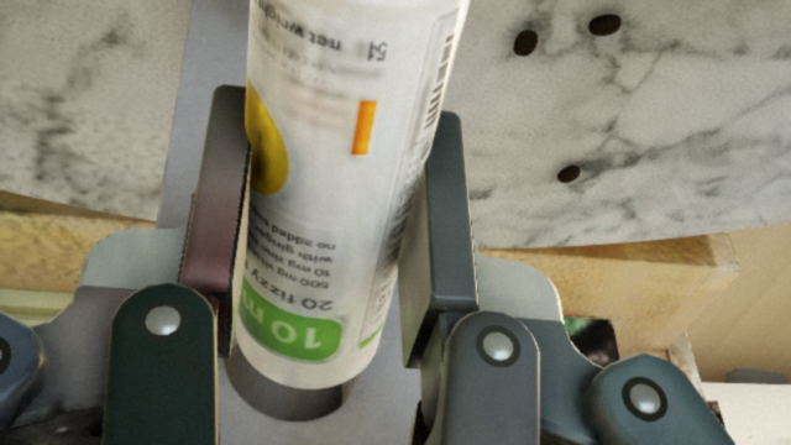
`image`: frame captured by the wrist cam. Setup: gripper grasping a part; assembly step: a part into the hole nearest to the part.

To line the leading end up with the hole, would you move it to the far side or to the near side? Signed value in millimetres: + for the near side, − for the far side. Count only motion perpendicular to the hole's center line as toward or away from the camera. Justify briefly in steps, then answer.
Leading end at (308, 326), hole at (293, 355)
Gap along the axis ≈ 14.2 mm
Pushed straight in, it lands at (295, 358)
Its miss has a component of 2.5 px to the near side
Scale that way ≈ 4.22 px/mm
Offset = 2.5 / 4.22 = 0.6 mm
Answer: -0.6
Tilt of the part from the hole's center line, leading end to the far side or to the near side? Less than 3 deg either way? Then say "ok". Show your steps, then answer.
If it were straight, the part would be seen about 31° from end-on
It's seen about 36° from end-on
Its rear end leans 36 - 31 = 5° to the far side, so its leading end points to the near side
Answer: near side
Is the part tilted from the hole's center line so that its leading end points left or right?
right
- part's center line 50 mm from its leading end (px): (338, 136)
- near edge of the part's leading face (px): (283, 385)
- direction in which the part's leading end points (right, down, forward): [-0.17, 0.68, 0.71]
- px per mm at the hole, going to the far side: 4.2
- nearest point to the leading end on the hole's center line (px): (307, 323)
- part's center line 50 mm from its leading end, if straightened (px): (376, 168)
